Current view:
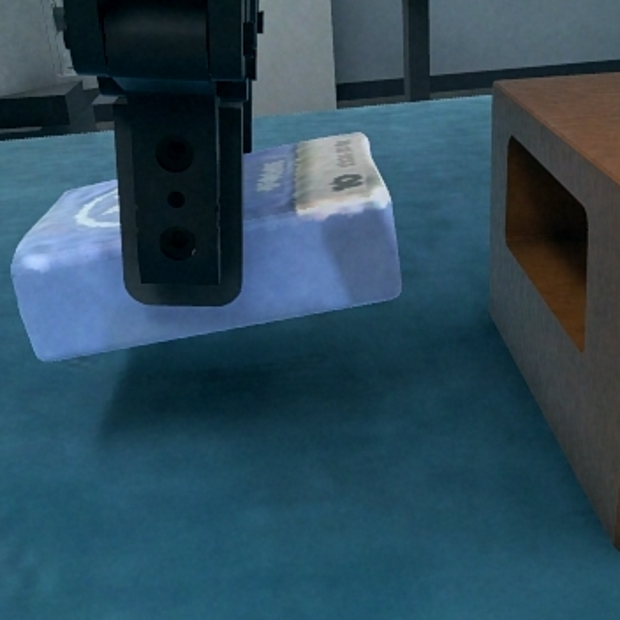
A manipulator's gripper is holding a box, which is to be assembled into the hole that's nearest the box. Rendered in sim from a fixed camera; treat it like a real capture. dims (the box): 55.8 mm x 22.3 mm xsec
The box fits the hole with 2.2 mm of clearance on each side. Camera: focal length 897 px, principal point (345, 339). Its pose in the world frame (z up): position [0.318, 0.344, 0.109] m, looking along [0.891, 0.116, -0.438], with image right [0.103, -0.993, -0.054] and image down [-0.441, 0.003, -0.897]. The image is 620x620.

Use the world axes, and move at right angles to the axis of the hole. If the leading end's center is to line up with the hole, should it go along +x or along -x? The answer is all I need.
-x
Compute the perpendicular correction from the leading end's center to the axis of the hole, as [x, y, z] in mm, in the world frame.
[-18.4, -3.3, -1.9]
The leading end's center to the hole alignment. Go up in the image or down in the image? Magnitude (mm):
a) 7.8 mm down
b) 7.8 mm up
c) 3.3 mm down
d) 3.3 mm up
a
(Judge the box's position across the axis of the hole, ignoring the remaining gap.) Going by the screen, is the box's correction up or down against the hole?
The correction is down on the screen.
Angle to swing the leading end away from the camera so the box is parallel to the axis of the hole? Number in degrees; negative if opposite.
3
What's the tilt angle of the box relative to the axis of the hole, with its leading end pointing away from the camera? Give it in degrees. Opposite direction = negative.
-3
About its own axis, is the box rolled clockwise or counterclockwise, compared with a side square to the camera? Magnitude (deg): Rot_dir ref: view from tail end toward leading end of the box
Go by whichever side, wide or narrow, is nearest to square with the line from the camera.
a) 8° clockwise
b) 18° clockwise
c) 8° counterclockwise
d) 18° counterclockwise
b
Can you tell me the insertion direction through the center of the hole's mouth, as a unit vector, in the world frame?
[0.17, -0.98, 0.00]
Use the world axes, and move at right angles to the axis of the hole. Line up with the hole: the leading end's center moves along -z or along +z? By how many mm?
-z, 1.9 mm
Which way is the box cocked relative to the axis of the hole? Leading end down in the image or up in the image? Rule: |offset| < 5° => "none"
Up
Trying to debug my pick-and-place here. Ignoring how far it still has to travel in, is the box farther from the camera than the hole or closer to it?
Farther
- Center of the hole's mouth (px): (541, 230)
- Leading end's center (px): (386, 204)
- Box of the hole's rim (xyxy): [505, 135, 588, 345]
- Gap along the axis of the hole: 29.1 mm
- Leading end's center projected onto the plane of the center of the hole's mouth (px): (518, 194)
